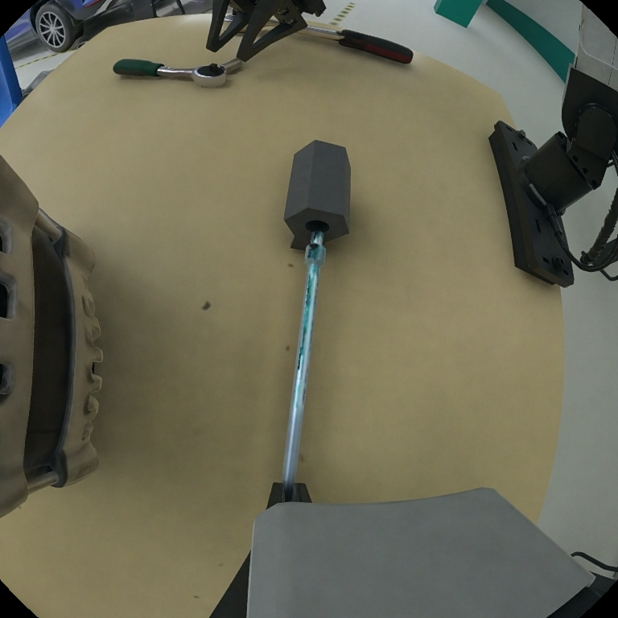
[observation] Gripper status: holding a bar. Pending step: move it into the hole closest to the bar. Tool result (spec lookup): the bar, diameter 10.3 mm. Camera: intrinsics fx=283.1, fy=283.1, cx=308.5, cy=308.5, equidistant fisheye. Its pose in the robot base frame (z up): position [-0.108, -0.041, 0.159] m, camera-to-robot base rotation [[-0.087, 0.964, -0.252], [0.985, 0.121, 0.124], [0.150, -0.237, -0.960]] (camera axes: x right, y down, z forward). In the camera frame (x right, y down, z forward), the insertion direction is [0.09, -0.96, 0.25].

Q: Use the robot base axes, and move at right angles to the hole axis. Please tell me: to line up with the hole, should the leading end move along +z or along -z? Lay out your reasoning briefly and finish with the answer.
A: Move right ≈ -0.7 mm, along [0.00, 0.99, 0.13]
Move farther from the camera ≈ -4.0 mm, along [0.00, 0.13, -0.99]
z: -0.7 × 0.13 + -4.0 × -0.99 = 3.9 mm
=> +z

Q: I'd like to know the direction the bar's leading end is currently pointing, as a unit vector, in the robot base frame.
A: [-1.00, 0.03, 0.00]

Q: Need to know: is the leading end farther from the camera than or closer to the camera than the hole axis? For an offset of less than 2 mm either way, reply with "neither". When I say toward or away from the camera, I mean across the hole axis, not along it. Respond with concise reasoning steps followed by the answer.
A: Leading end at (318, 232), hole at (317, 226)
Gap along the axis ≈ 1.2 mm
Pushed straight in, it lands at (318, 230)
Its miss has a component of 3.8 px farther from the camera
Scale that way ≈ 0.95 px/mm
Offset = 3.8 / 0.95 = 4.0 mm
=> farther

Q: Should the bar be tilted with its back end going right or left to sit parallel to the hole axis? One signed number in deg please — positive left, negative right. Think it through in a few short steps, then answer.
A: Leading end at (318, 232)
50 mm back along its center line: (307, 323)
If it were straight, that would be at (310, 324)
The difference has a component of 2.9 px left
At about 2.09 px/mm, that's 2.9 / 2.09 = 1.4 mm
Its back end leans asin(1.4 / 50) = 2° that way, so its leading end points right
=> -2

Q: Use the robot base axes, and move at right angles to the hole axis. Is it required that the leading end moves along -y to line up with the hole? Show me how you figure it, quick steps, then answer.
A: Move right ≈ -0.7 mm, along [0.00, 0.99, 0.13]
Move farther from the camera ≈ -4.0 mm, along [0.00, 0.13, -0.99]
y: -0.7 × 0.99 + -4.0 × 0.13 = -1.2 mm
=> yes

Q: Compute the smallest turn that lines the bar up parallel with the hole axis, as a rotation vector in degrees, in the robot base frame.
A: [0, 0, 2]

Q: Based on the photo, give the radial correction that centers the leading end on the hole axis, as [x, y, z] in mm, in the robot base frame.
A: [0.0, -1.2, 3.8]
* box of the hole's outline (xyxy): [304, 220, 329, 232]
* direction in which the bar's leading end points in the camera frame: [0.11, -0.96, 0.26]
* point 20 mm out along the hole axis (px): (314, 260)
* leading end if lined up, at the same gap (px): (317, 228)
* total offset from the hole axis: 4.0 mm
